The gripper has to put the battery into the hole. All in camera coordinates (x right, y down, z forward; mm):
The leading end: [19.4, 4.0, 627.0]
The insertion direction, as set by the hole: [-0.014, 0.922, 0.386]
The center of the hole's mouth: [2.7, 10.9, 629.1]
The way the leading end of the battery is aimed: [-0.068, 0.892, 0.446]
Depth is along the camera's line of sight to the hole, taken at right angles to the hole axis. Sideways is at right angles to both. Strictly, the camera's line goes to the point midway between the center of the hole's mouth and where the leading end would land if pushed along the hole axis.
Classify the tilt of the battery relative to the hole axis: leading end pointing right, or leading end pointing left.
Left

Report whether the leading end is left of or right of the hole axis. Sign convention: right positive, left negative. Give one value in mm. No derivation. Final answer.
16.6

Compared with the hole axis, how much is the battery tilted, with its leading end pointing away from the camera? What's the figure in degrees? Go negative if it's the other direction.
3.8

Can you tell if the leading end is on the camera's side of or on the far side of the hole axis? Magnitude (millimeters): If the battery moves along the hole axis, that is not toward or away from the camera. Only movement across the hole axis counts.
Far side, 1.1 mm
